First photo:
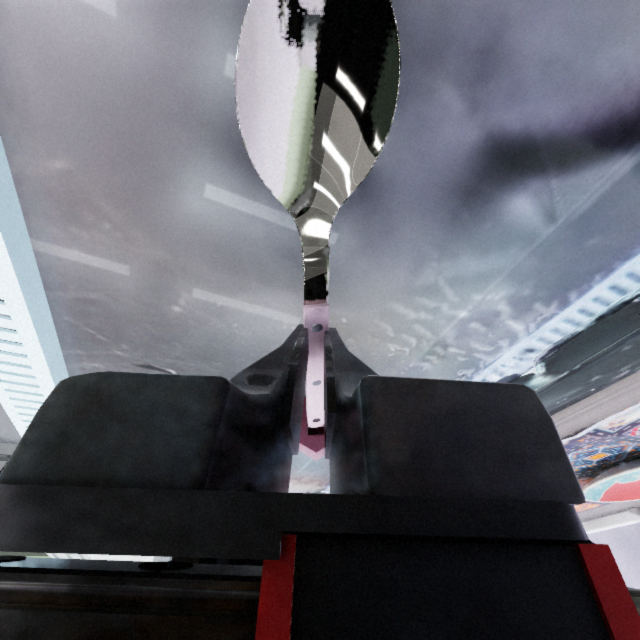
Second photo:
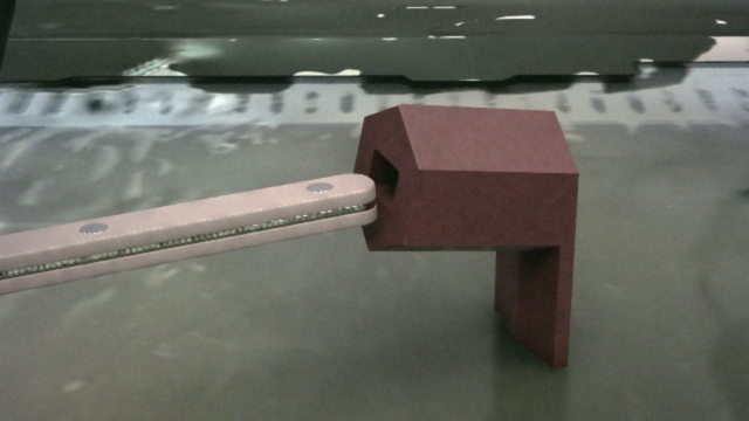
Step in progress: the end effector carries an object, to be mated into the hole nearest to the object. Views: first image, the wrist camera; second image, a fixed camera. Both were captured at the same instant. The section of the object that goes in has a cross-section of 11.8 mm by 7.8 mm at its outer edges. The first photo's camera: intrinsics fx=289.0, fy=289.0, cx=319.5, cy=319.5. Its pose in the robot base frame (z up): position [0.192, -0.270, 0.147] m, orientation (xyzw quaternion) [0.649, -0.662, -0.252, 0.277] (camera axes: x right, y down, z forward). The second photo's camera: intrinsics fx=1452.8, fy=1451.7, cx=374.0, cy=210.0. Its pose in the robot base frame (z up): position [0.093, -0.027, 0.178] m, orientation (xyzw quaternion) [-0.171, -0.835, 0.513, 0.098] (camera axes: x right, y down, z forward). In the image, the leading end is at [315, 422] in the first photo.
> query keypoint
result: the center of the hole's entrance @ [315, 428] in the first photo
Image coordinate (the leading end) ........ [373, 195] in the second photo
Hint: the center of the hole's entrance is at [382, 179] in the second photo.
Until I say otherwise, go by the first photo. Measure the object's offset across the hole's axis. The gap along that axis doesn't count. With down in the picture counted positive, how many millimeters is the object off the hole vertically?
-3.7 mm
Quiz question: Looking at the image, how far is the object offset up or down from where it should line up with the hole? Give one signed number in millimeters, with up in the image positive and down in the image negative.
+3.7 mm
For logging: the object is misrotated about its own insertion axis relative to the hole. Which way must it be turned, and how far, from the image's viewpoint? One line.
clockwise 7 degrees
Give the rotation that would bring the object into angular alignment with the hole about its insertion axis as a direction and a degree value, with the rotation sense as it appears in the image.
clockwise 7 deg
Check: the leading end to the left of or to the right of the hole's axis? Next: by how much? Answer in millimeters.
0.2 mm left
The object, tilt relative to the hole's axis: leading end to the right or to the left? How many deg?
0 deg
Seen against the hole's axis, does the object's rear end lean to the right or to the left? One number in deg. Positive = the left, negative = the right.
0
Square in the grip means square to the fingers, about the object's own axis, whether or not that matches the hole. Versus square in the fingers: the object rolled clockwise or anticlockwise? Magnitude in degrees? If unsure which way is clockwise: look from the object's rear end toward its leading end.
11 deg anticlockwise
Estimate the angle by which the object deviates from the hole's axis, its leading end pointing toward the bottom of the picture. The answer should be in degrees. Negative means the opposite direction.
12
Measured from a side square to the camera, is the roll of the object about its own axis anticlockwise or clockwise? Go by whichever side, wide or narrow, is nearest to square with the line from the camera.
Anticlockwise
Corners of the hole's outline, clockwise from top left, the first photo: [306, 422], [324, 422], [324, 434], [307, 435]
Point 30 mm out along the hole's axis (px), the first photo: [315, 417]
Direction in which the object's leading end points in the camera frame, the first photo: [-0.01, 0.71, 0.70]
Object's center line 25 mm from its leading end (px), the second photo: [255, 217]
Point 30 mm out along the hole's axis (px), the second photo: [242, 176]
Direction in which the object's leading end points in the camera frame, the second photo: [0.93, -0.17, 0.33]
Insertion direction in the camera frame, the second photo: [0.90, 0.01, 0.43]
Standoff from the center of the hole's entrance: 1.3 mm
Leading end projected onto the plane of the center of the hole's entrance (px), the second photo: [379, 195]
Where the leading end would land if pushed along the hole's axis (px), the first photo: [315, 423]
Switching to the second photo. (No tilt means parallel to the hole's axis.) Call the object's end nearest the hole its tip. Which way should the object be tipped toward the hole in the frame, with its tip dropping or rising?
dropping
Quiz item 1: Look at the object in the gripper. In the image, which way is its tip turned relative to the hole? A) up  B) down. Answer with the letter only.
A
